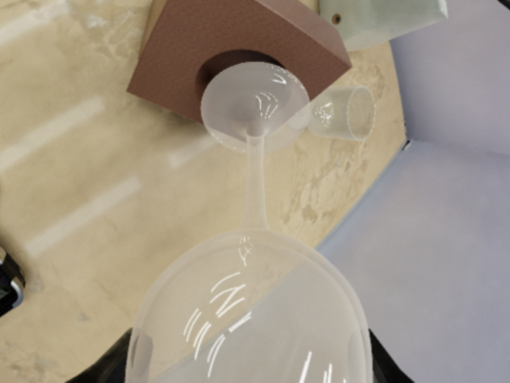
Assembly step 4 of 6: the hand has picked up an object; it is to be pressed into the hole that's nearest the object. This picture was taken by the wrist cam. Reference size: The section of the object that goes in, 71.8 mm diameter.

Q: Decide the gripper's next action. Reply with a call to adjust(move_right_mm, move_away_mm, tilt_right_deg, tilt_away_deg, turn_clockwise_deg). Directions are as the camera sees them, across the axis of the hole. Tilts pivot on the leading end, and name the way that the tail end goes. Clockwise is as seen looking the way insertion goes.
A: adjust(-9.5, 10.9, 0, 14, 0)
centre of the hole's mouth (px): [243, 89]
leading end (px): [255, 111]
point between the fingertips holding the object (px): [250, 361]
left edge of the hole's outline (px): [194, 88]
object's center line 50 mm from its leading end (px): [255, 163]
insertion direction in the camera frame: [0.05, -0.80, 0.59]
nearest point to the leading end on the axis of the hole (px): [241, 121]
